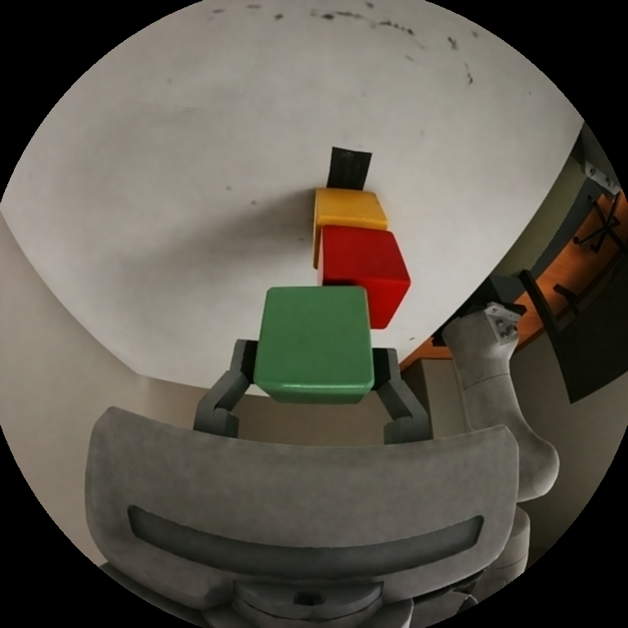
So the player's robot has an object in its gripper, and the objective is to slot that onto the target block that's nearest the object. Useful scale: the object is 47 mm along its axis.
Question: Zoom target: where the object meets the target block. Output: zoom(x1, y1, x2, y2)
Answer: zoom(210, 160, 560, 510)
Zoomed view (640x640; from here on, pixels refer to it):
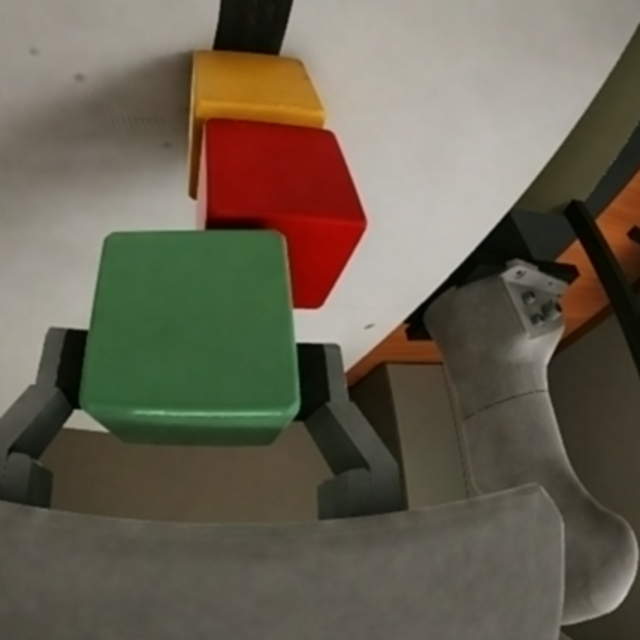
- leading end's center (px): (197, 275)
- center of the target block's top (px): (274, 270)
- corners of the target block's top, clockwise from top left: (206, 212), (371, 224), (321, 311), (194, 307)
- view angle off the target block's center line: 54°
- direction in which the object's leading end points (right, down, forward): [0.03, -0.86, 0.51]
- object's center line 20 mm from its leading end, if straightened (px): (196, 334)
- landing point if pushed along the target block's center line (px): (197, 269)
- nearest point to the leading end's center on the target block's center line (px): (275, 276)
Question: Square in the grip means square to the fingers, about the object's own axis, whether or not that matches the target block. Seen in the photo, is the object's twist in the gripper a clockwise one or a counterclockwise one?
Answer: It's a counterclockwise twist.
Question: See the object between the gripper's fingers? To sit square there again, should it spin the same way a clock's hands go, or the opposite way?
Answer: It should spin the same way as a clock's hands, by 7°.
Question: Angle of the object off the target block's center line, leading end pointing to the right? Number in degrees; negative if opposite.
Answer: 2
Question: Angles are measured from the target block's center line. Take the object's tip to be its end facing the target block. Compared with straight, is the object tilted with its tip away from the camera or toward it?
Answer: It's tilted with its tip toward the camera.
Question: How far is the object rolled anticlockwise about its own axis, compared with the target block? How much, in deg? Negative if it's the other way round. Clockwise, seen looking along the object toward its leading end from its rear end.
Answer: 6
